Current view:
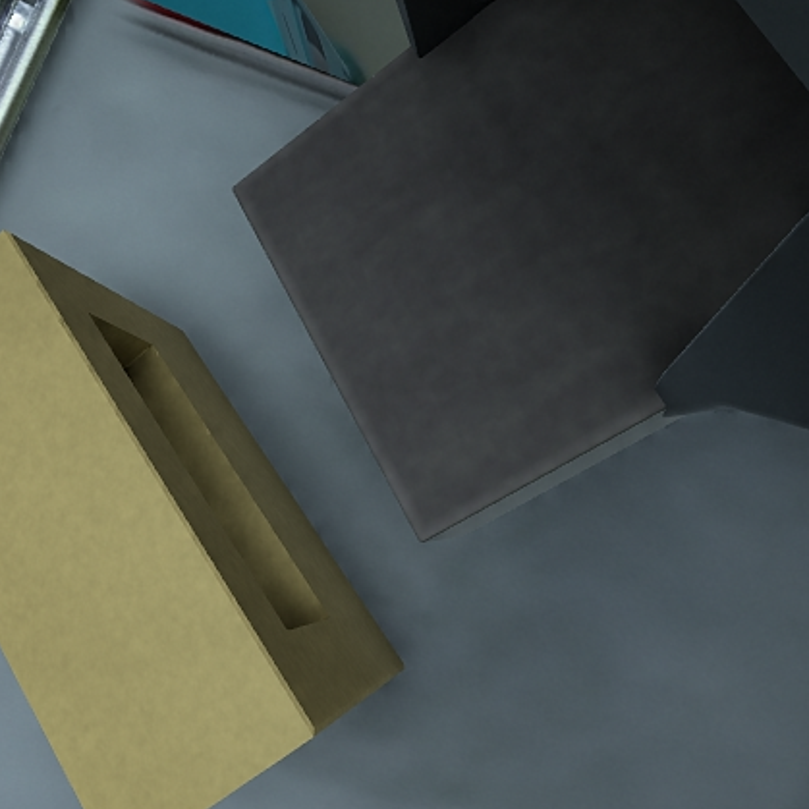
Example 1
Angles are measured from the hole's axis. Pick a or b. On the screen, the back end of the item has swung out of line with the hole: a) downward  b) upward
a

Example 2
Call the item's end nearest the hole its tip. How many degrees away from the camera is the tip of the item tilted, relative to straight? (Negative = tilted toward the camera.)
9°

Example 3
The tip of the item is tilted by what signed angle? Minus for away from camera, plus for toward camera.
-9°

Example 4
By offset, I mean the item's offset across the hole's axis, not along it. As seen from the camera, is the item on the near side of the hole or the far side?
near
